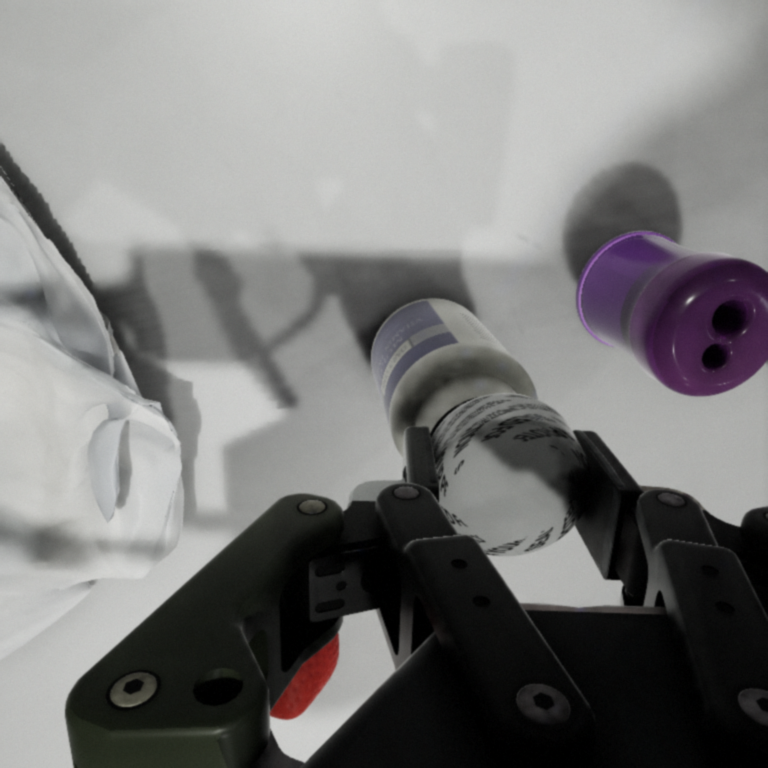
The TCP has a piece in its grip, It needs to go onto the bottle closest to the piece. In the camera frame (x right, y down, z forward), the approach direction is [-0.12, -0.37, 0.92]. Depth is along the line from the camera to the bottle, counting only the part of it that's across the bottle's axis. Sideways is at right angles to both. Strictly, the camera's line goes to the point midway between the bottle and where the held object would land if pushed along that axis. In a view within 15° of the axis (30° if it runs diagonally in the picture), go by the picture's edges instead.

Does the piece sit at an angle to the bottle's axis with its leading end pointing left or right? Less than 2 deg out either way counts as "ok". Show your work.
Leading end at (499, 458)
10 mm back along its center line: (505, 478)
If it were straight, that would be at (511, 477)
The difference has a component of 5.2 px left
At about 4.0 px/mm, that's 5.2 / 4.0 = 1.3 mm
Its back end leans asin(1.3 / 10) = 7° that way, so its leading end points right
Answer: Right

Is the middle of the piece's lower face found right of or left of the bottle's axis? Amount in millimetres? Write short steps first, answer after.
Leading end at (499, 458), bottle at (484, 451)
Gap along the axis ≈ 6.5 mm
Pushed straight on, it lands at (492, 446)
Its miss has a component of 9.4 px right
Scale that way ≈ 3.65 px/mm
Offset = 9.4 / 3.65 = 2.6 mm
Answer: 2.6 mm right

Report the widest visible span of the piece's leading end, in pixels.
148

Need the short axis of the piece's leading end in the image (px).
126

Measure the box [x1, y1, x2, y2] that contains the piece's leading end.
[426, 391, 573, 518]

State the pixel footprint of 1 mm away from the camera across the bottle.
3.1

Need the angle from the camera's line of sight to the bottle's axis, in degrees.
33

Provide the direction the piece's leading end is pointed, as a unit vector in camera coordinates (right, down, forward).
[0.01, -0.40, 0.92]

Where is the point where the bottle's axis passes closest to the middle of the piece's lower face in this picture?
(491, 462)
